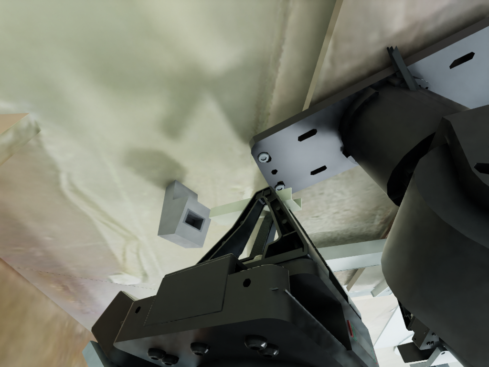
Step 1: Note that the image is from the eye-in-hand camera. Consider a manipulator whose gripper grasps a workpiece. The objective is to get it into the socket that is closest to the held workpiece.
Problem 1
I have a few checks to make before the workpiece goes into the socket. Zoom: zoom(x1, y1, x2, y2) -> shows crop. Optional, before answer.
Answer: zoom(150, 170, 250, 270)
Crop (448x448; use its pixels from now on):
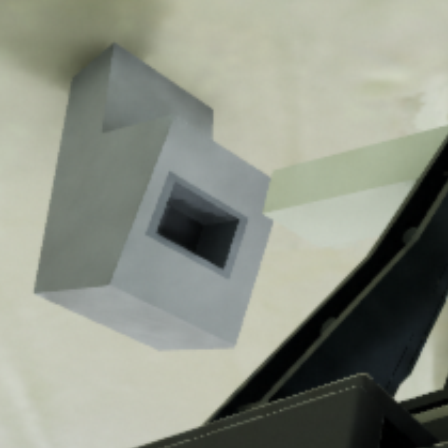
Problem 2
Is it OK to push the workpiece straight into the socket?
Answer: Not yet. Tilt the workpiece's rear end 2.7 degrees down in the image and 3.4 degrees towards the camera, pivoting on its leading end. Then guide it straight in.
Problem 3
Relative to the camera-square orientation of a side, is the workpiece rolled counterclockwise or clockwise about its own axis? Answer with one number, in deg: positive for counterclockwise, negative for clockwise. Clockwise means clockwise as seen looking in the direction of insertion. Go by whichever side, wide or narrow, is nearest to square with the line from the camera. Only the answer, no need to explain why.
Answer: -33.3
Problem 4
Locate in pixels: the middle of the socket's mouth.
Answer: (199, 226)
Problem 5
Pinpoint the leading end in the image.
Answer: (296, 209)
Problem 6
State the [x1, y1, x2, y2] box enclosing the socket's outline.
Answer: [155, 181, 239, 269]
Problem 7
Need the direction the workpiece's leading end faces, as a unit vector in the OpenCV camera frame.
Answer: [-0.79, 0.25, 0.56]
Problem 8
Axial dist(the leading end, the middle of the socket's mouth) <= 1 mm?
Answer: No
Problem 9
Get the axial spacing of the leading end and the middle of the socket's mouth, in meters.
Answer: 0.0295
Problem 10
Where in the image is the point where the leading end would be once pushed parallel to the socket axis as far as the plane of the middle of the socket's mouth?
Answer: (200, 224)
